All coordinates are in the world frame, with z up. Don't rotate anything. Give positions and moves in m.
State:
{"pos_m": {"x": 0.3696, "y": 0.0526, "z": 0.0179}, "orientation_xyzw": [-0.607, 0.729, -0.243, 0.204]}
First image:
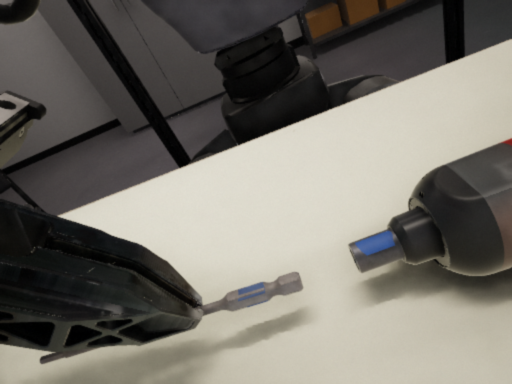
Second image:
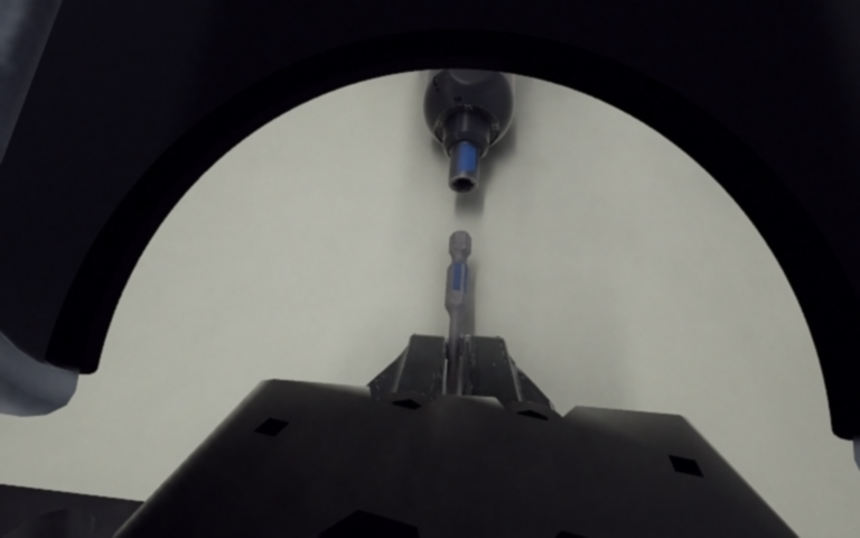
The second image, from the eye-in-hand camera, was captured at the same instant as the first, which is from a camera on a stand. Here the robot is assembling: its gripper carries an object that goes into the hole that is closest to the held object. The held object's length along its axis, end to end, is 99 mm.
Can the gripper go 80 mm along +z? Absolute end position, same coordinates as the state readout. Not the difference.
{"x": 0.3696, "y": 0.0526, "z": 0.0979}
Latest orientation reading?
[-0.607, 0.729, -0.243, 0.204]
